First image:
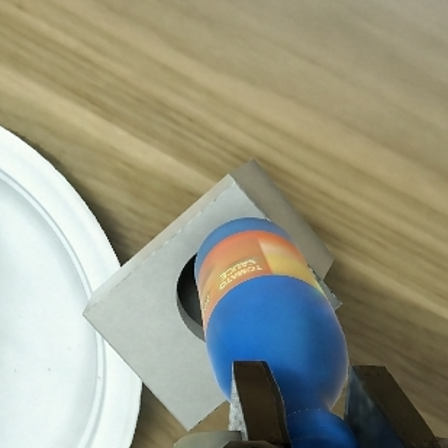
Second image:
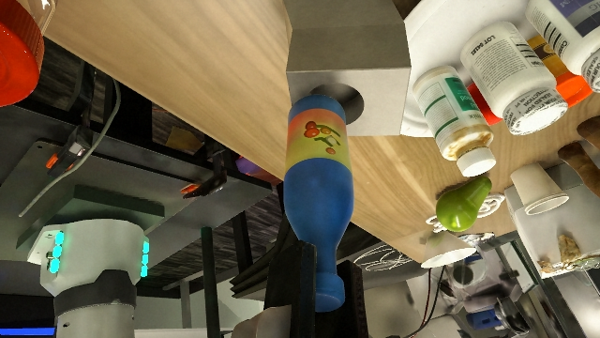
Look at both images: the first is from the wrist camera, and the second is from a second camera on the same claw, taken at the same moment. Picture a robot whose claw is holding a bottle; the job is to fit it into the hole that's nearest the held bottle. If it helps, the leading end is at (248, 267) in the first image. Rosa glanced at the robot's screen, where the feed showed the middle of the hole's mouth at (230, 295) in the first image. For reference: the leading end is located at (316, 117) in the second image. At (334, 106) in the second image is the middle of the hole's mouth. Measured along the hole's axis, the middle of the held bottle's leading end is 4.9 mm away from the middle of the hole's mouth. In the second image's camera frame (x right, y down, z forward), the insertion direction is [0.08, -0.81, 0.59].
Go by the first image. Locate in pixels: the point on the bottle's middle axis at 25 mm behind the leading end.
(258, 298)
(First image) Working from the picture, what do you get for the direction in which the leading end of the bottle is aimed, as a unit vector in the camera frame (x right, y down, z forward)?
[-0.01, -0.31, 0.95]
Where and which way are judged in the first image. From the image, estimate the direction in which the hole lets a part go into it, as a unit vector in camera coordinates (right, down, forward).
[0.04, -0.14, 0.99]
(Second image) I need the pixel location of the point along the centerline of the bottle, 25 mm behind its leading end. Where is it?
(317, 146)
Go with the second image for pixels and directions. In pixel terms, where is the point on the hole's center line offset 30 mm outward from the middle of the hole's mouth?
(332, 147)
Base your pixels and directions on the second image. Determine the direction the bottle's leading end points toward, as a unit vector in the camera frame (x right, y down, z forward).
[0.02, -0.70, 0.71]
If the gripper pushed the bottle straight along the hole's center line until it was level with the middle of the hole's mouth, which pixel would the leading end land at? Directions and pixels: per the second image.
(317, 111)
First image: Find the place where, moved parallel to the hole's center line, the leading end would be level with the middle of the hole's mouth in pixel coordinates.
(246, 265)
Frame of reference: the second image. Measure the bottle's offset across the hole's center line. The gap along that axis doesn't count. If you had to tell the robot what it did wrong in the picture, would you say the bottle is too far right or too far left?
I'd say it's too far left.
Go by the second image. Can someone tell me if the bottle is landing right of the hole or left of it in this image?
It's landing left of it.
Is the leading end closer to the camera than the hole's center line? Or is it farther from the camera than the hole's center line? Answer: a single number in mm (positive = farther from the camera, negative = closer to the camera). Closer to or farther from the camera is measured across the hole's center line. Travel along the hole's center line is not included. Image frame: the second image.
4.8
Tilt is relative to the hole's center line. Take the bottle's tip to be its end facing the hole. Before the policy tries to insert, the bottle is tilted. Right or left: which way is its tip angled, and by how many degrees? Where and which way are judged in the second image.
Left, 3.8 degrees
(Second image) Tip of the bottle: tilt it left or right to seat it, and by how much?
Right by 3.8°
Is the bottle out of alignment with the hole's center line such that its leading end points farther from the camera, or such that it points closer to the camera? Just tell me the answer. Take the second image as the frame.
Farther
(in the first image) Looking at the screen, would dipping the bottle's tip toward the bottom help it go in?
Yes
